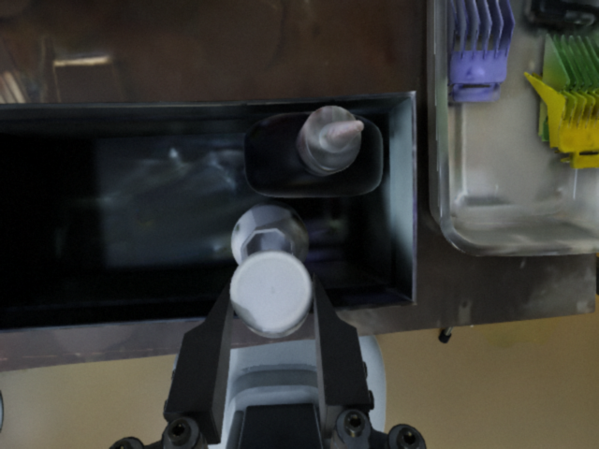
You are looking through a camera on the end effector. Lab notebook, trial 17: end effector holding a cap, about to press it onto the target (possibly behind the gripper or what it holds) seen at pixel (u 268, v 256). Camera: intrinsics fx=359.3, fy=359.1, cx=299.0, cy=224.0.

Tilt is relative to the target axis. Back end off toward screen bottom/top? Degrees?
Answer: Toward screen top, 28°
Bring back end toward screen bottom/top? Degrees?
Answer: Toward screen bottom, 28°
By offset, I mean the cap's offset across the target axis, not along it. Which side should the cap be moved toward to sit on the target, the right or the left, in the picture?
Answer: left
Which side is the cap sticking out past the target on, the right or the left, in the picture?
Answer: right
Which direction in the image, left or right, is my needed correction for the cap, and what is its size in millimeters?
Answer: Left, 2.3 mm
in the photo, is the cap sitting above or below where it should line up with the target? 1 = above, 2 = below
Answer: 2
